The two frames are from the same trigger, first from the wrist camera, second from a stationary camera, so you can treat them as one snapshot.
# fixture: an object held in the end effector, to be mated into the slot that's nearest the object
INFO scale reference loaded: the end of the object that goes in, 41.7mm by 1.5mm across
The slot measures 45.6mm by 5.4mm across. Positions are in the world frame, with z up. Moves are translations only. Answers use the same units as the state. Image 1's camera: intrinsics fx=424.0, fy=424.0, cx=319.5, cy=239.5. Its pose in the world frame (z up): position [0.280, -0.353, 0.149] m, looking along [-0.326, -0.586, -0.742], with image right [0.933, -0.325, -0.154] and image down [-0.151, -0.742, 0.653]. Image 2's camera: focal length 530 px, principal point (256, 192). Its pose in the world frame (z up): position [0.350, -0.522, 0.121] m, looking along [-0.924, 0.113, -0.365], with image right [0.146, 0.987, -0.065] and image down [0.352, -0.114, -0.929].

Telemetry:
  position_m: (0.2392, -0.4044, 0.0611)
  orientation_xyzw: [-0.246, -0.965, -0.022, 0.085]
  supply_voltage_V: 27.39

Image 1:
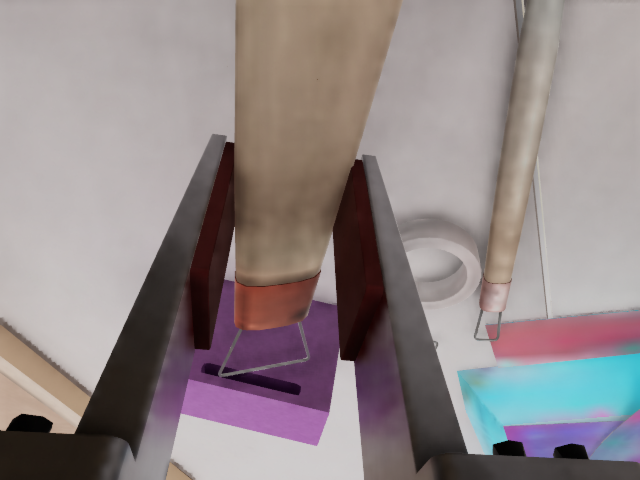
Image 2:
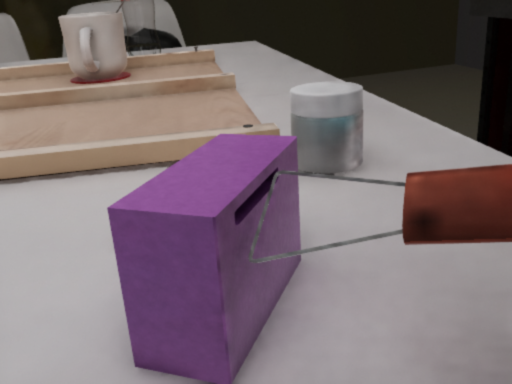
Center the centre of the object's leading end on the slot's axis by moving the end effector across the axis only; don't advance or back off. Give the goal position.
(0.2350, -0.4021, 0.0663)
